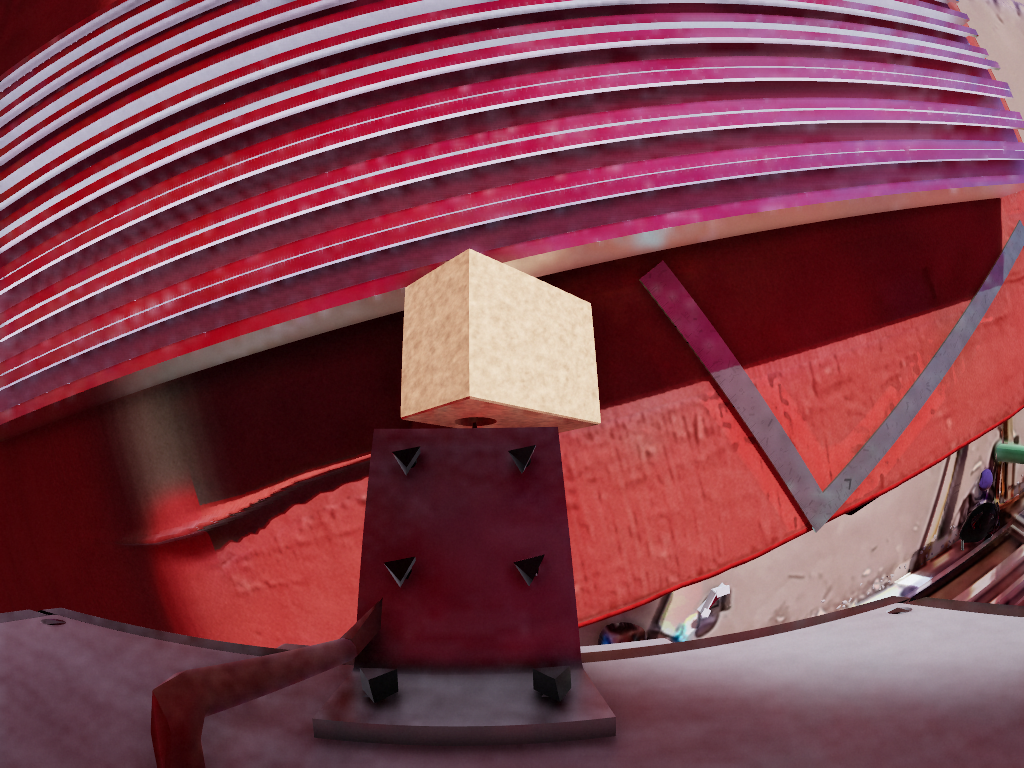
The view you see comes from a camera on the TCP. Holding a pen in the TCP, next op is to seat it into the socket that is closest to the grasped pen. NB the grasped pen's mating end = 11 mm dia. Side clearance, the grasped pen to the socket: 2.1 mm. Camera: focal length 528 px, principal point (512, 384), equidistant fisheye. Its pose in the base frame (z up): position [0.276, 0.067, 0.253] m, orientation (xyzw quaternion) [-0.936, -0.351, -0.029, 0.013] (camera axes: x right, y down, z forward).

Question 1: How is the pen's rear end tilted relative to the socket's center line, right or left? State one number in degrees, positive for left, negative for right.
0
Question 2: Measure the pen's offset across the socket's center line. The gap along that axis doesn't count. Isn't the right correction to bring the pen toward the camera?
No
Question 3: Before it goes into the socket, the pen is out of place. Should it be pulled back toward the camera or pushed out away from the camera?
Pushed out
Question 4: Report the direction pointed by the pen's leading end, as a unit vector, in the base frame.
[-0.59, 0.66, -0.47]
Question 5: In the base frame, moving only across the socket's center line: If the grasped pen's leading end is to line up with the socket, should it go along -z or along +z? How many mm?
-z, 6 mm
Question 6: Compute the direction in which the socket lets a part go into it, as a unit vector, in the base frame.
[-0.64, 0.71, -0.28]
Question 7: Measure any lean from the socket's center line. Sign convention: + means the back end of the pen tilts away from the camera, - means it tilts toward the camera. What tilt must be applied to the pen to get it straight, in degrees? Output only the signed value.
+12
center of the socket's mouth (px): (475, 421)
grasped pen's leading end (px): (474, 421)
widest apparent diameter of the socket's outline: 43 px
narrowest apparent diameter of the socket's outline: 9 px
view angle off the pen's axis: 66°
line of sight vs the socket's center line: 78°
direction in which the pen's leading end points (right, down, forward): [-0.04, -0.88, 0.47]
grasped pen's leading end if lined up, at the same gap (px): (475, 425)
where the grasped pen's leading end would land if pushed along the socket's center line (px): (474, 418)
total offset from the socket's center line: 6 mm
